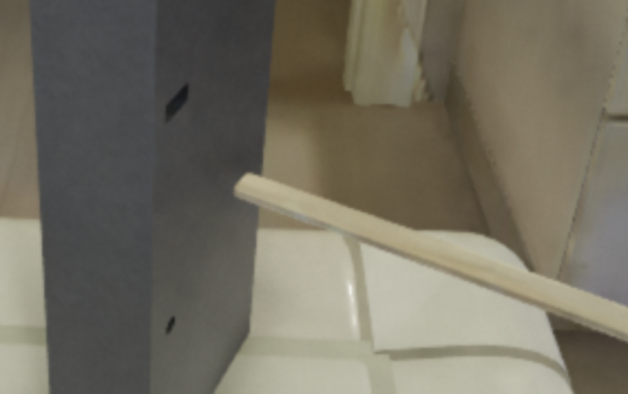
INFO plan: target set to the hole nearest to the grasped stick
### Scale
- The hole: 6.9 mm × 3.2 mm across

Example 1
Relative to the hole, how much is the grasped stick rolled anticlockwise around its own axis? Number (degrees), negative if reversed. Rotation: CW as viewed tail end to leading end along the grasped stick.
-7
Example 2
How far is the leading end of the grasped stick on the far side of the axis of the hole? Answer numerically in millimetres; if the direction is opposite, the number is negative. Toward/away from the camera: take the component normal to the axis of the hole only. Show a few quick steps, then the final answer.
Leading end at (239, 183), hole at (176, 103)
Gap along the axis ≈ 10.9 mm
Pushed straight in, it lands at (171, 158)
Its miss has a component of 13.0 px further from the camera
Scale that way ≈ 2.56 px/mm
Offset = 13.0 / 2.56 = 5.1 mm
Final answer: 5.1
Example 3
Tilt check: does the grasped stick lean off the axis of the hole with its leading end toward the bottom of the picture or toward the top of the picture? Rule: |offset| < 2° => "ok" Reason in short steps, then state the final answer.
Leading end at (239, 183)
30 mm back along its center line: (451, 265)
If it were straight, that would be at (452, 261)
The difference has a component of 3.9 px toward the bottom of the picture
At about 7.98 px/mm, that's 3.9 / 7.98 = 0.5 mm
Its tail end leans asin(0.5 / 30) = 1° that way, so its leading end points toward the top of the picture
Final answer: ok
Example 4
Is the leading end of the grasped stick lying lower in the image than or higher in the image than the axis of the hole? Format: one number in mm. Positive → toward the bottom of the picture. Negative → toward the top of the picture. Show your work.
Leading end at (239, 183), hole at (176, 103)
Gap along the axis ≈ 10.9 mm
Pushed straight in, it lands at (171, 158)
Its miss has a component of 53.6 px toward the bottom of the picture
Scale that way ≈ 7.1 px/mm
Offset = 53.6 / 7.1 = 7.5 mm
Final answer: 7.5
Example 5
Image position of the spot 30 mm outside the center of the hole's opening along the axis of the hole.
(381, 173)
